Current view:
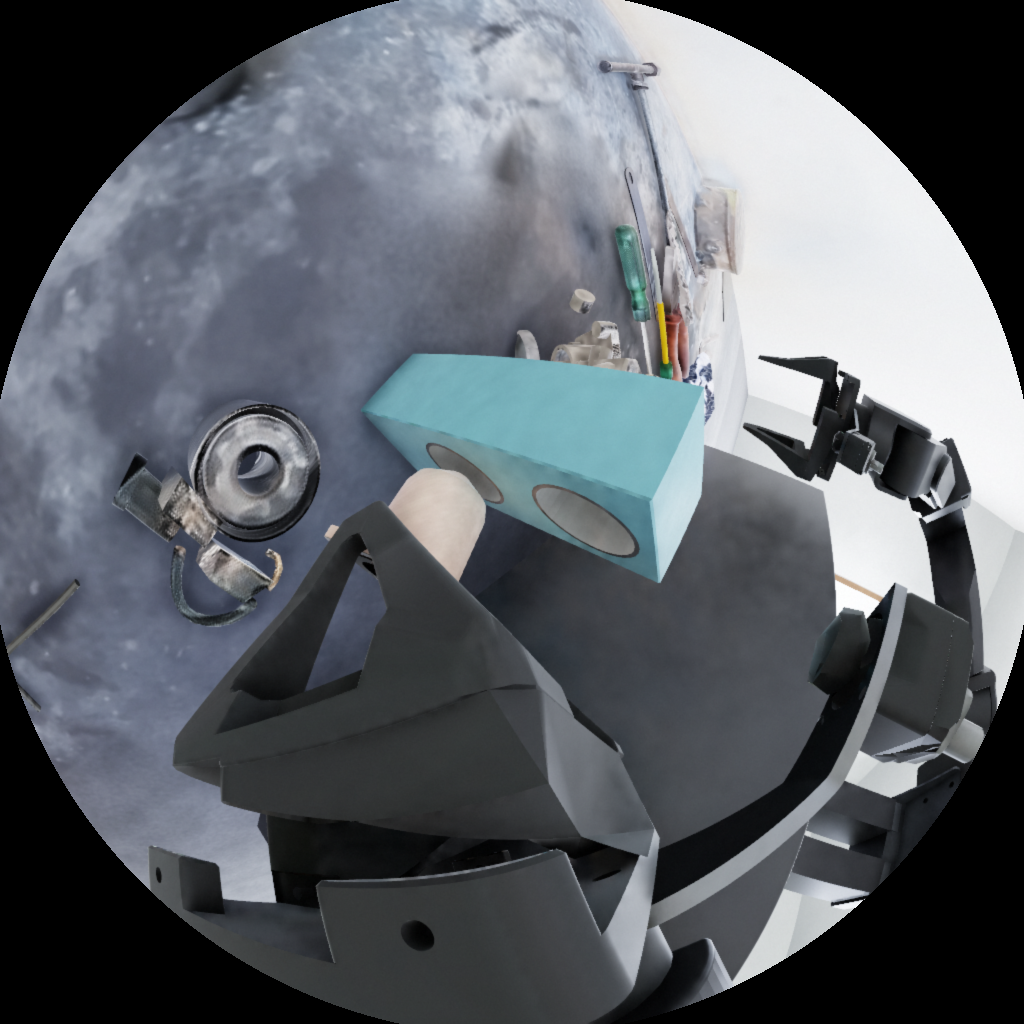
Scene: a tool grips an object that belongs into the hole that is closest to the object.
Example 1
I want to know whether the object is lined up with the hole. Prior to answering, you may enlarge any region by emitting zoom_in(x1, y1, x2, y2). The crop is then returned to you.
zoom_in(330, 400, 520, 590)
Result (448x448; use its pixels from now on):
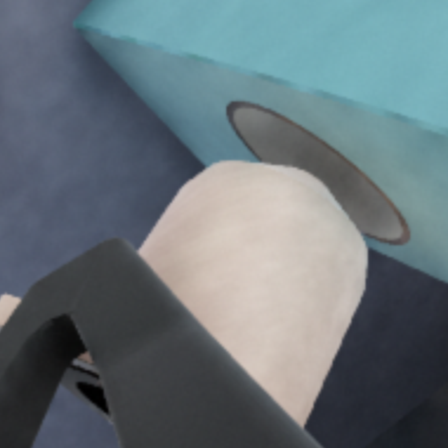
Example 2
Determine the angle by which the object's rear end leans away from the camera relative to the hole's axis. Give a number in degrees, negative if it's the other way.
-13
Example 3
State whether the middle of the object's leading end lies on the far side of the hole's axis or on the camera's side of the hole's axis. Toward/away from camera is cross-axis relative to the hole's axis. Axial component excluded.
Camera's side
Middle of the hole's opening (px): (316, 176)
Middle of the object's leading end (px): (303, 186)
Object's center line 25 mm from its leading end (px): (224, 326)
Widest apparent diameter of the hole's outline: 207 px
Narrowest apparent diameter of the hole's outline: 53 px
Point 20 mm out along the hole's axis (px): (241, 276)
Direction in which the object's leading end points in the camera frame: [0.38, -0.81, 0.44]
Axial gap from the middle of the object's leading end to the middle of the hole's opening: 4.2 mm
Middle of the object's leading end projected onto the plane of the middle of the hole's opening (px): (319, 164)
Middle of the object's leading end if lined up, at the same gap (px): (300, 196)
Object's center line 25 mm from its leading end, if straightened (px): (204, 321)
